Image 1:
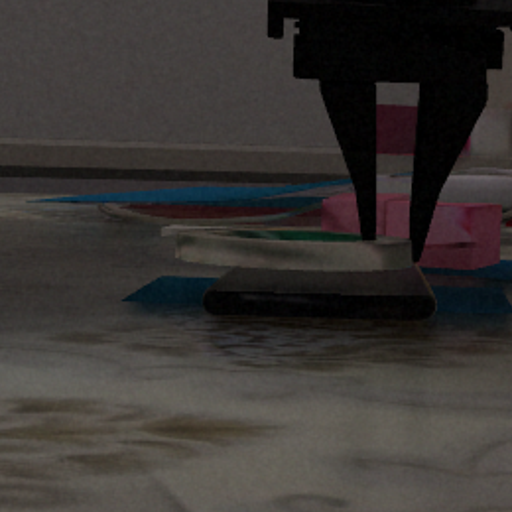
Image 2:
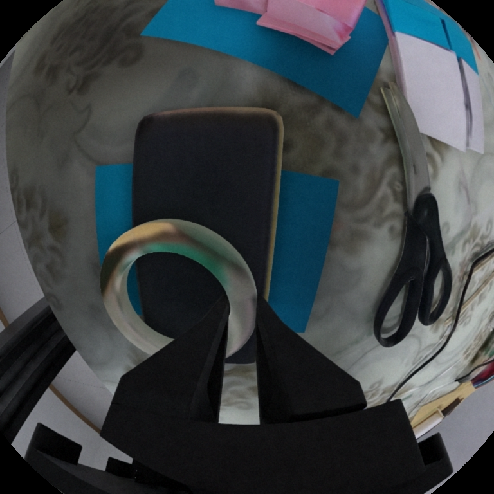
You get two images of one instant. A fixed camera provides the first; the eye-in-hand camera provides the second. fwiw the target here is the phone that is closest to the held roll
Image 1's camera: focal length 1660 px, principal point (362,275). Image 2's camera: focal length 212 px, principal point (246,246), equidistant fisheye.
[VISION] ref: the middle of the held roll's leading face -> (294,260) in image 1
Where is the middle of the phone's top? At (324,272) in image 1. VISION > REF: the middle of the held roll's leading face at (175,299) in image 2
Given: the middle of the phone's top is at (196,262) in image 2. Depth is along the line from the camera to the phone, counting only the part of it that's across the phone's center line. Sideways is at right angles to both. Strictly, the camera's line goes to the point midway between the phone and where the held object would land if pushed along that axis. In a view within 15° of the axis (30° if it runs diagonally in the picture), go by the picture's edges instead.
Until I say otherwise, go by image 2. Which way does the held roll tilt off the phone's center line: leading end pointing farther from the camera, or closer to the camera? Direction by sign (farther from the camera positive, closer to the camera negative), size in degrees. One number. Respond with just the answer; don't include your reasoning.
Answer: 1
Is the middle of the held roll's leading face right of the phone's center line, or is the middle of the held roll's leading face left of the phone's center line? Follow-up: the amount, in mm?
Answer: 0 mm
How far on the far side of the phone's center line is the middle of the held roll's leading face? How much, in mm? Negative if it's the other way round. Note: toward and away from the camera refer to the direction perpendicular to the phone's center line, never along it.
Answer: 25
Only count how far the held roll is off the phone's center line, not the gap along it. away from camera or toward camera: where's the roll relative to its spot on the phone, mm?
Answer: away from camera, 25 mm
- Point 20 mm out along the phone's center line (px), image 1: (325,223)
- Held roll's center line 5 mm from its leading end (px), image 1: (294,248)
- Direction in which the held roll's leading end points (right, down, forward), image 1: [-0.04, 1.00, 0.08]
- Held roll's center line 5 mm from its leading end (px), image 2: (173,303)
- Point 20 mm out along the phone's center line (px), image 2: (187,278)
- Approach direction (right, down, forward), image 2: [0.00, -0.31, 0.95]
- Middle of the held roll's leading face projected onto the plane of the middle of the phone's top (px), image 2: (178,293)
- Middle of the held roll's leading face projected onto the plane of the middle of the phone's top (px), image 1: (293,276)
